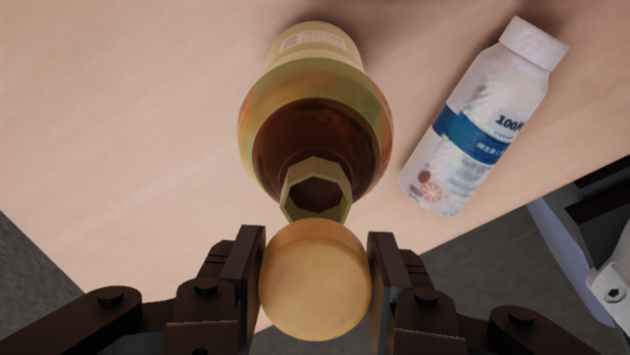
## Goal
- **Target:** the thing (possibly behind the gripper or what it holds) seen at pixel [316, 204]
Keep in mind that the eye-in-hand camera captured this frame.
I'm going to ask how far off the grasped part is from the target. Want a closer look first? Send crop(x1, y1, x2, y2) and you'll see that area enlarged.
crop(200, 120, 400, 320)
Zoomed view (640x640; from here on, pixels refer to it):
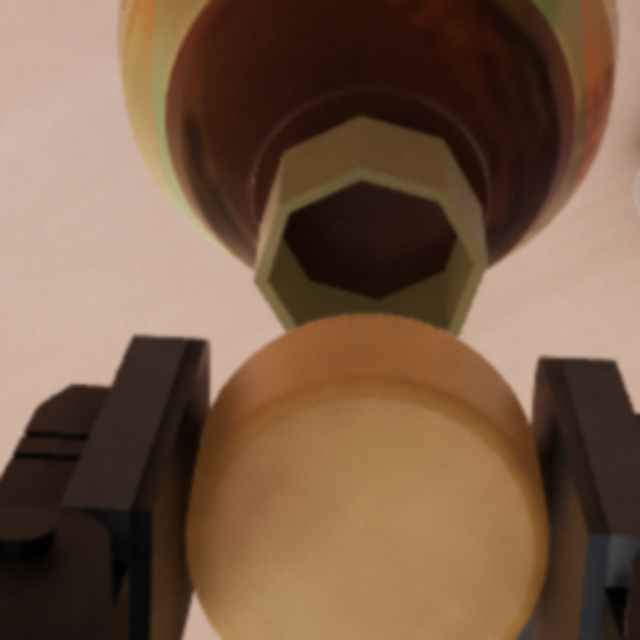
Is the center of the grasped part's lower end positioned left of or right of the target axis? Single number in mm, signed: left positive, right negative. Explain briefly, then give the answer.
Leading end at [366, 469], target at [371, 272]
Gap along the axis ≈ 35.3 mm
Pushed straight on, it lands at [368, 273]
Its miss has a component of 3.0 px left
Scale that way ≈ 9.13 px/mm
Offset = 3.0 / 9.13 = 0.3 mm
Answer: 0.3
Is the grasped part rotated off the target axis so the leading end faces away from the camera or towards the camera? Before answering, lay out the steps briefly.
If it were straight, the grasped part would be seen about 37° from end-on
It's seen about 25° from end-on
Its back end leans 37 - 25 = 12° towards the camera, so its leading end points away from the camera
Answer: away
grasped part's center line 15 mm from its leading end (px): [365, 547]
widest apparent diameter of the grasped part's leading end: 339 px
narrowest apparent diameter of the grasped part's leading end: 311 px
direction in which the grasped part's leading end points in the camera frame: [0.01, -0.27, 0.96]
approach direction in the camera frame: [0.00, -0.46, 0.89]
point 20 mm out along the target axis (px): [370, 374]
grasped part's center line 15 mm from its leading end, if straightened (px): [366, 578]
